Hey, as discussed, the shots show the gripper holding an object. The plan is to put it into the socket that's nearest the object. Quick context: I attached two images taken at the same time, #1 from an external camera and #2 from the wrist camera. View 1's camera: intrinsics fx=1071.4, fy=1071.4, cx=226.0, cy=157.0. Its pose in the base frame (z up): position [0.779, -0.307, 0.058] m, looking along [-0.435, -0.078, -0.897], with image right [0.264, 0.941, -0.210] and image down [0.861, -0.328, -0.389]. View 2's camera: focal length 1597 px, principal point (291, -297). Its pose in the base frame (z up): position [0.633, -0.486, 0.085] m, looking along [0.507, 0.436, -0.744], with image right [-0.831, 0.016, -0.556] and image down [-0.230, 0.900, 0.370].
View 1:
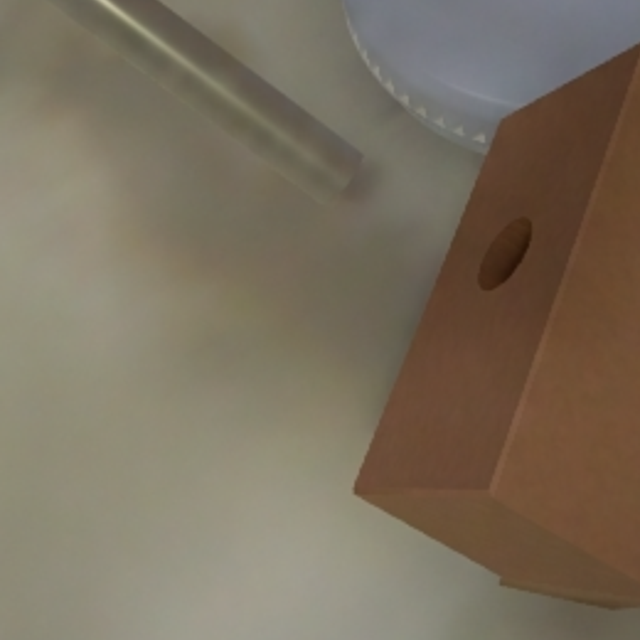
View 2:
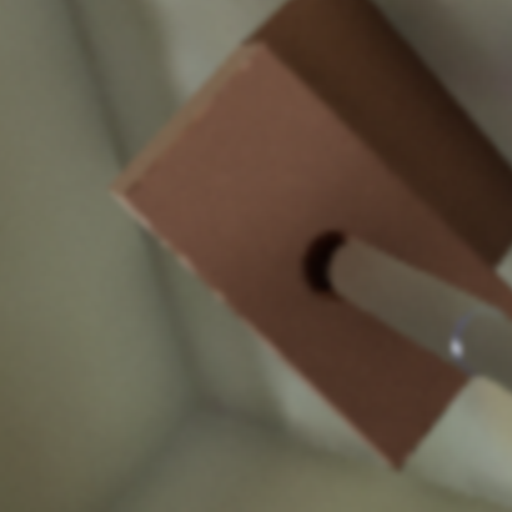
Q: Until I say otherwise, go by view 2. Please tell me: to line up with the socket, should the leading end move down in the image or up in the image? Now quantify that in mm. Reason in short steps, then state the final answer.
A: Leading end at (354, 270), socket at (335, 265)
Gap along the axis ≈ 24.4 mm
Pushed straight in, it lands at (318, 254)
Its miss has a component of 11.5 px up in the image
Scale that way ≈ 6.39 px/mm
Offset = 11.5 / 6.39 = 1.8 mm
So: down, 1.8 mm
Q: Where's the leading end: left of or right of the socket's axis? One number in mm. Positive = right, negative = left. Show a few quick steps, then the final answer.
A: Leading end at (354, 270), socket at (335, 265)
Gap along the axis ≈ 24.4 mm
Pushed straight in, it lands at (318, 254)
Its miss has a component of 16.8 px left
Scale that way ≈ 5.91 px/mm
Offset = 16.8 / 5.91 = 2.8 mm
So: -2.8
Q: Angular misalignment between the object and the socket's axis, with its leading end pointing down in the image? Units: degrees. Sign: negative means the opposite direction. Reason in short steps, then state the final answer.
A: Leading end at (354, 270)
50 mm back along its center line: (485, 342)
If it were straight, that would be at (455, 314)
The difference has a component of 29.3 px down in the image
At about 8.82 px/mm, that's 29.3 / 8.82 = 3.3 mm
Its back end leans asin(3.3 / 50) = 4° that way, so its leading end points up in the image
So: -4
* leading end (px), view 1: (342, 179)
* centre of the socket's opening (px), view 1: (504, 253)
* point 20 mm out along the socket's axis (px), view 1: (378, 176)
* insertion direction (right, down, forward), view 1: [0.85, 0.51, 0.15]
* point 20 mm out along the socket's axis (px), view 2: (366, 279)
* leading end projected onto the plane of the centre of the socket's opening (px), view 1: (499, 274)
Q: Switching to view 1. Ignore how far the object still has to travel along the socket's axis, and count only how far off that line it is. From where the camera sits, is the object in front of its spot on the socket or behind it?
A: in front
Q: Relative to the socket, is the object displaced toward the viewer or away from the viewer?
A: Toward the viewer
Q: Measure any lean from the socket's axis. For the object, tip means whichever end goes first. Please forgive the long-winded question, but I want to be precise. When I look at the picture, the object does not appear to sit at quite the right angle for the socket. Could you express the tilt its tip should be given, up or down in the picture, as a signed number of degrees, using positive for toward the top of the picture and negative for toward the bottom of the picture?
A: +5°
